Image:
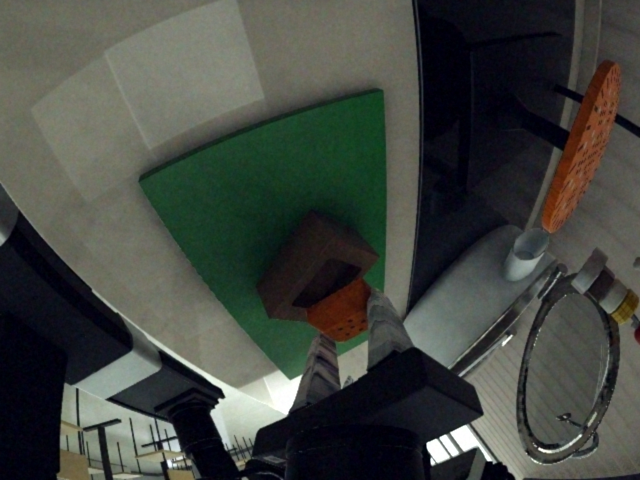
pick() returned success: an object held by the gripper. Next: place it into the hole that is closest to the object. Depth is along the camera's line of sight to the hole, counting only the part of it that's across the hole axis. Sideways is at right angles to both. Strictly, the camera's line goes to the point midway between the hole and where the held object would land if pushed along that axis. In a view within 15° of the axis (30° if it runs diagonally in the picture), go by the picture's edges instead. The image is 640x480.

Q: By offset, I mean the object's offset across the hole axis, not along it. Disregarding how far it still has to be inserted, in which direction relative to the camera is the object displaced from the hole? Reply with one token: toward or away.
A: away

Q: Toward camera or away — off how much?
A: 6.5 mm away from the camera.

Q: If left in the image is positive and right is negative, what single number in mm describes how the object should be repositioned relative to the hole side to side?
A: +3.3 mm

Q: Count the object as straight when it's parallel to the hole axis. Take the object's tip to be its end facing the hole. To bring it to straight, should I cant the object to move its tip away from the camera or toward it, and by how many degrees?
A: Tip toward the camera, 8°

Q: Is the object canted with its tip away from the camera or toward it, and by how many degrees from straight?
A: Tip away from the camera, 8°

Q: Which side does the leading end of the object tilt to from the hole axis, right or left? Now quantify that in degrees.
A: Right, 13°

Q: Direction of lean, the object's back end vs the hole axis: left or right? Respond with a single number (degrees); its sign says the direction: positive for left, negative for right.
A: 13

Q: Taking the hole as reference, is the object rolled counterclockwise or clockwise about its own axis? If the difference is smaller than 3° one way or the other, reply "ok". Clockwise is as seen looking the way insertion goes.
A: Clockwise

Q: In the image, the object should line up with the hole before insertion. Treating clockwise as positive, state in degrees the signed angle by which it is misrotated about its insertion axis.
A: +17°

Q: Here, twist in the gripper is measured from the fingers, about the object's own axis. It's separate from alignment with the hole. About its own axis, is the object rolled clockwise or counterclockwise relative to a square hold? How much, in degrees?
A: Clockwise, 15°

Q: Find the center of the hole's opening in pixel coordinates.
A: (327, 287)

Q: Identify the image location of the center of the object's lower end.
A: (345, 304)

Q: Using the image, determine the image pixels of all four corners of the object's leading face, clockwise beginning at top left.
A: (304, 308), (360, 275), (382, 299), (332, 327)

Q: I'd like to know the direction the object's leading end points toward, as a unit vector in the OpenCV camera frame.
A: [-0.19, -0.61, 0.77]

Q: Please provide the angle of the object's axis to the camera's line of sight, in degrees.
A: 54°

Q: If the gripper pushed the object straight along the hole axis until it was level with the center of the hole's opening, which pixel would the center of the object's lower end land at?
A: (334, 288)
